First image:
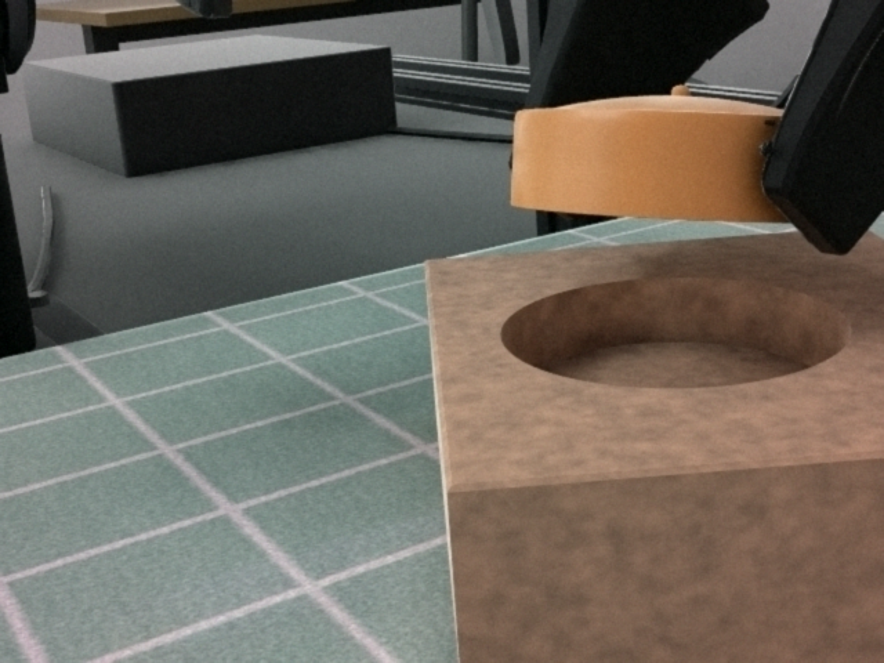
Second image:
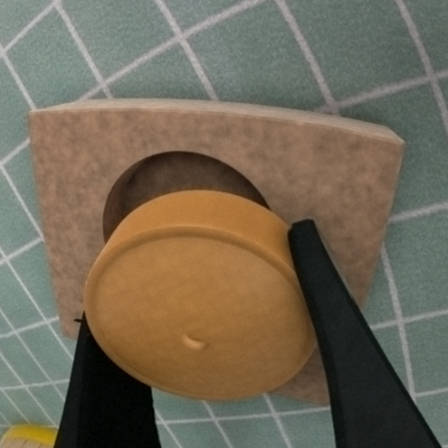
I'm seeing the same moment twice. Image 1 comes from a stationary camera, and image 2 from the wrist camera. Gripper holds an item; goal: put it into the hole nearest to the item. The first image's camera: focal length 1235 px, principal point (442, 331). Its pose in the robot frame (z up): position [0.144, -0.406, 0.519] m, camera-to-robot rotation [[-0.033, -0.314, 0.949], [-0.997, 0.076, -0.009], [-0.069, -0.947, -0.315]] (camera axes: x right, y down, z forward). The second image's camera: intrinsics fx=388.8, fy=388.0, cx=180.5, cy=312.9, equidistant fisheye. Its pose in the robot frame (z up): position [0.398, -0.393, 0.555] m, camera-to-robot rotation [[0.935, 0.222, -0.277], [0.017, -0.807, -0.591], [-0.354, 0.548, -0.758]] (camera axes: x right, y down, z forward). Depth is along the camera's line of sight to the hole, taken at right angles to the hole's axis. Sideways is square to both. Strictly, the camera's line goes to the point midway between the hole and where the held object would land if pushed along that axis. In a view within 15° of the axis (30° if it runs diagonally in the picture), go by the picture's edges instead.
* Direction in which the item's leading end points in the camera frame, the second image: [0.19, -0.67, 0.72]
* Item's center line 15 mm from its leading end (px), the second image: (198, 324)
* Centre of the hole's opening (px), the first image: (671, 325)
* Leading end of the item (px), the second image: (206, 288)
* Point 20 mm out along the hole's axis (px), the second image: (161, 272)
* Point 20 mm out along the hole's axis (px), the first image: (670, 220)
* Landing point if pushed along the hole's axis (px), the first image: (673, 303)
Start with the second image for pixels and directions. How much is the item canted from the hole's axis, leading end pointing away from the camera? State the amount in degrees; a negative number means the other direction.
-1
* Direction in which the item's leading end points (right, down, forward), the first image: [-0.04, 0.99, 0.14]
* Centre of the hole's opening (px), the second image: (185, 244)
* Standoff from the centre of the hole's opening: 18.1 mm
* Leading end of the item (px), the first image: (672, 212)
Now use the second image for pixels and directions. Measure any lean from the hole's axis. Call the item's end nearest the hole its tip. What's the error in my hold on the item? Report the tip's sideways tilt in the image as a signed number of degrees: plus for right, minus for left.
-12°
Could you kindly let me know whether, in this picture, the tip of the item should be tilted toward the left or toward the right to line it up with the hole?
The tip should be tilted toward the right.
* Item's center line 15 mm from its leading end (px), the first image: (678, 132)
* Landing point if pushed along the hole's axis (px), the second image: (223, 260)
